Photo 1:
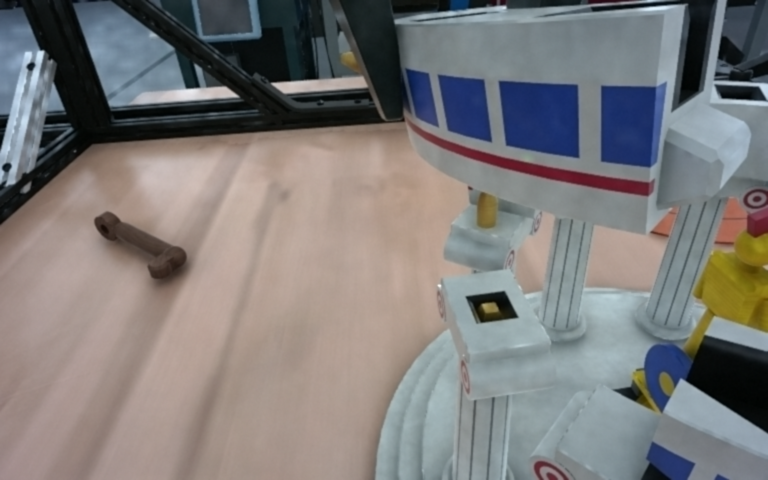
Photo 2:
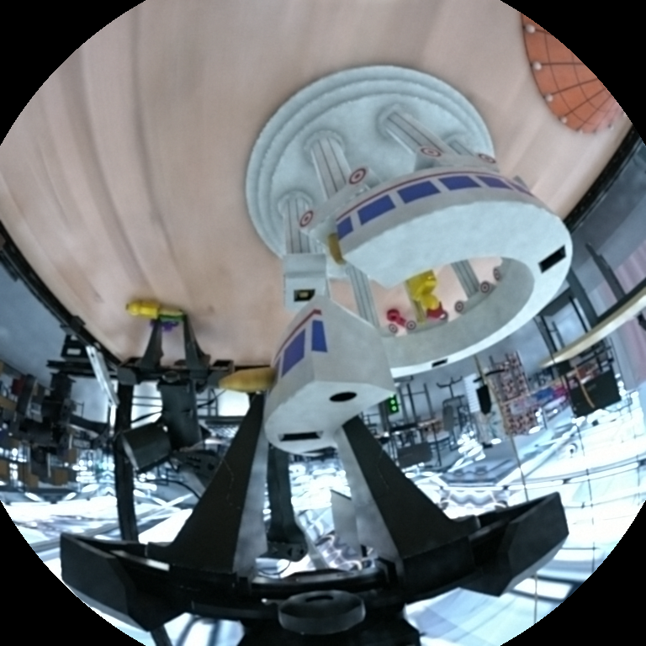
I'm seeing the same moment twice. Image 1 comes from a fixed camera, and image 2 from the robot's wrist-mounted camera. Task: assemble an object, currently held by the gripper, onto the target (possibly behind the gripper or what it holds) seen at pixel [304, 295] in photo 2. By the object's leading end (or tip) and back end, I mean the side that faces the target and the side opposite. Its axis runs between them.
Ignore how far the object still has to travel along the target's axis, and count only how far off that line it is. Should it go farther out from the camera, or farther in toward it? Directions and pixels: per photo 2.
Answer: Farther out from the camera, 2 mm.
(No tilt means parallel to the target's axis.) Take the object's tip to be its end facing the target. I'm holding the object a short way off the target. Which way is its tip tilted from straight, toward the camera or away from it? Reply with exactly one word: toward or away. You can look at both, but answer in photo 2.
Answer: away
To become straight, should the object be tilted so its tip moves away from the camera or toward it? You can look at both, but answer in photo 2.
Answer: It should be tilted so its tip moves toward the camera.
